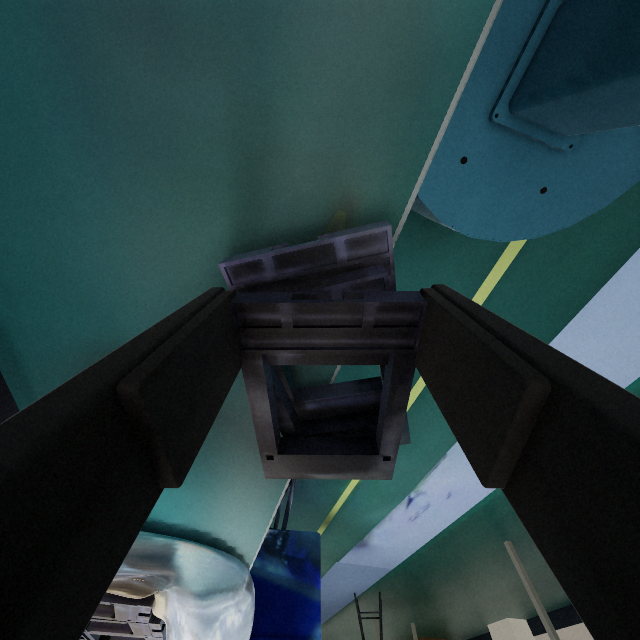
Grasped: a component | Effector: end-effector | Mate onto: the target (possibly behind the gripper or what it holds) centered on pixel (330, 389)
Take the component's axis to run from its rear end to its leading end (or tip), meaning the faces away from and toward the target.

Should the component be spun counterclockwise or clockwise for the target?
Counterclockwise

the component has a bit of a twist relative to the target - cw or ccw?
cw

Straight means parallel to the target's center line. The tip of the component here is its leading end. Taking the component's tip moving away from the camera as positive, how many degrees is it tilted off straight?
2°

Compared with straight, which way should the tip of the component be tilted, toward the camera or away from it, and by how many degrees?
Toward the camera, 2°

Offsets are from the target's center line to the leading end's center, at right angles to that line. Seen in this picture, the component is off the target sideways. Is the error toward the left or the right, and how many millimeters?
Toward the left, 0.9 mm

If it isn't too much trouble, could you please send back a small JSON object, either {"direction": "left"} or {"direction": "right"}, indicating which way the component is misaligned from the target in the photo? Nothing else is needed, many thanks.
{"direction": "left"}

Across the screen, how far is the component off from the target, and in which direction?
0.9 mm to the left
